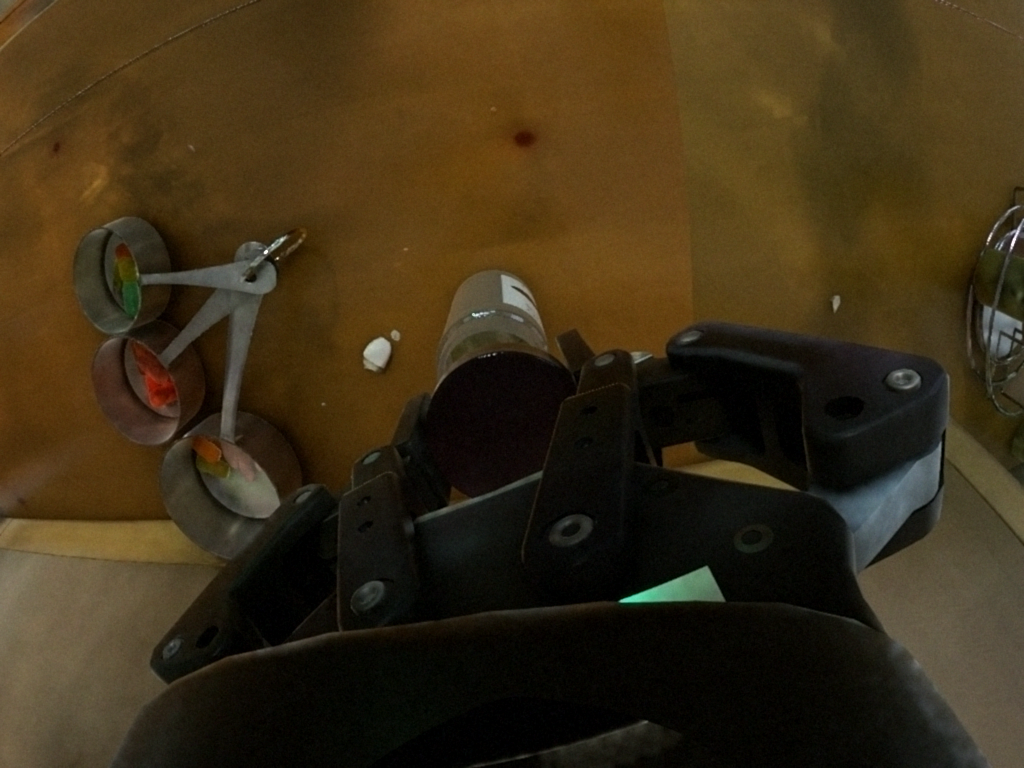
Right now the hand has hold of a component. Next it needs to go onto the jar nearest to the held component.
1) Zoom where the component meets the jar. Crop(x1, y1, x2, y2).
crop(350, 260, 600, 510)
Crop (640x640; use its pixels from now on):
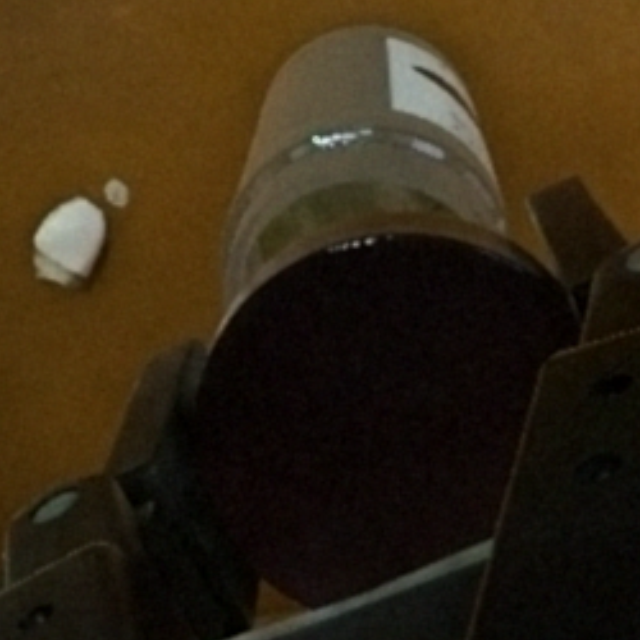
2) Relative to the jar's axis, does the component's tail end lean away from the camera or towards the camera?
Towards
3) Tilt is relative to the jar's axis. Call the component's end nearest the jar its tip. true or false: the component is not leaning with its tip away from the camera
false
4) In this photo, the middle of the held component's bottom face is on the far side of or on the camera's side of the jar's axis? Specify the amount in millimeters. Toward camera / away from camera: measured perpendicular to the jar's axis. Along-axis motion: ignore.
1 mm to the camera's side
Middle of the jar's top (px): [367, 303]
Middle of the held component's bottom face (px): [404, 406]
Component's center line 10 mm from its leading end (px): [404, 439]
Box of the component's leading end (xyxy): [207, 211, 602, 582]
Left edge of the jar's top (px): [222, 307]
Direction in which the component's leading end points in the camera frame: [-0.01, -0.27, 0.96]
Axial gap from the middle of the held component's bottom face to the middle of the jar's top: 30 mm
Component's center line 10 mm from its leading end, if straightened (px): [407, 452]
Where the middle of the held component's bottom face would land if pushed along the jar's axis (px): [398, 298]
